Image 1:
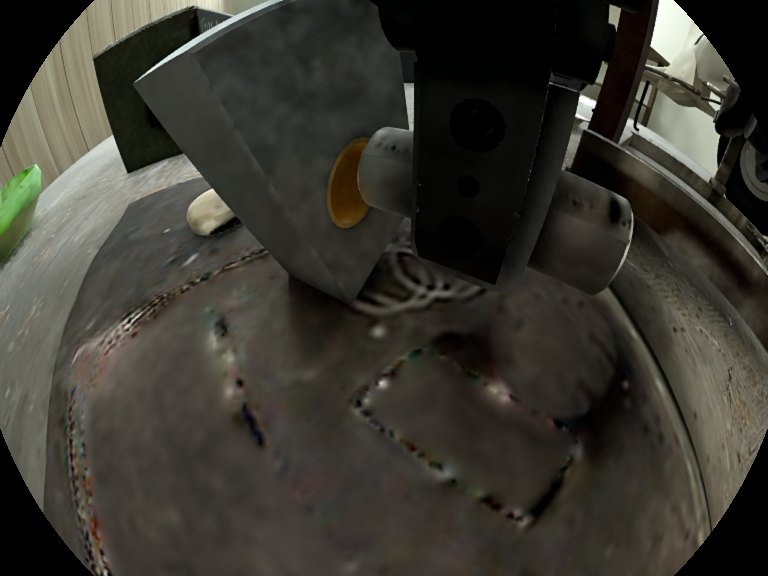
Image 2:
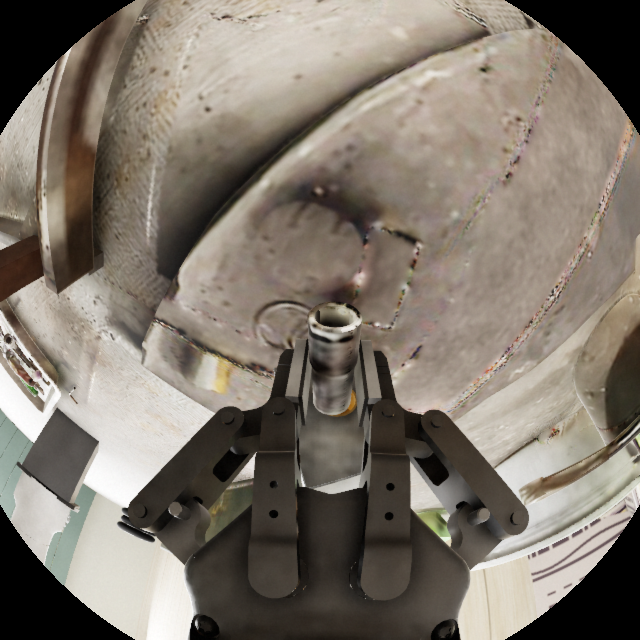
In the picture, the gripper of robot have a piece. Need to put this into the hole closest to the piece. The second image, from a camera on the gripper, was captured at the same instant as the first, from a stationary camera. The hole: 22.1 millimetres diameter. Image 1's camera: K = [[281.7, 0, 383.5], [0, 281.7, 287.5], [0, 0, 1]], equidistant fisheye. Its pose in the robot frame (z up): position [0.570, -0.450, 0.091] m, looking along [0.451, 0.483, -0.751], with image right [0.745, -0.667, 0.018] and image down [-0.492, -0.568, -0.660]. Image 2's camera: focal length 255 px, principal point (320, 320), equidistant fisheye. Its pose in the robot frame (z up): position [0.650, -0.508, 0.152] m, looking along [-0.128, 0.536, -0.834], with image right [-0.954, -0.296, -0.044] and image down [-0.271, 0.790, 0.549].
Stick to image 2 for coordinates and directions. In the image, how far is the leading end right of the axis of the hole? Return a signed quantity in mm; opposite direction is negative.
-3
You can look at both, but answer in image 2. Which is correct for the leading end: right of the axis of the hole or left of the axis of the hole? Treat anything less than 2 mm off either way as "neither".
left
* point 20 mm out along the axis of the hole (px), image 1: (427, 204)
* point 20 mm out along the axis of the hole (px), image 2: (337, 376)
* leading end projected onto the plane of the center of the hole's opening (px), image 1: (363, 162)
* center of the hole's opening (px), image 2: (336, 399)
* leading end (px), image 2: (331, 401)
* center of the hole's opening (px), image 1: (357, 183)
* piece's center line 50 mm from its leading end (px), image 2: (334, 330)
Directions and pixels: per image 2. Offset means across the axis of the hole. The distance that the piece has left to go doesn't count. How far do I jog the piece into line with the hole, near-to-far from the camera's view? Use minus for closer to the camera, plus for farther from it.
+5 mm
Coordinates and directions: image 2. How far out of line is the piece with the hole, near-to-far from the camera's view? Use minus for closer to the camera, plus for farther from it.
-5 mm
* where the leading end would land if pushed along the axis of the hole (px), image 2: (331, 406)
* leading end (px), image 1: (378, 166)
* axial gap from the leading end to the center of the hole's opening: 5 mm
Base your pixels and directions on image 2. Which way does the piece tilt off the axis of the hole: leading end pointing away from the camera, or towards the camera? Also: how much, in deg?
away, 1°
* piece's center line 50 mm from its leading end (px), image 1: (578, 232)
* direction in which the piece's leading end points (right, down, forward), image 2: [0.01, 0.82, 0.57]
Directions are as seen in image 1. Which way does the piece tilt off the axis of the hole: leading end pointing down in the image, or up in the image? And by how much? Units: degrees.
down, 1°
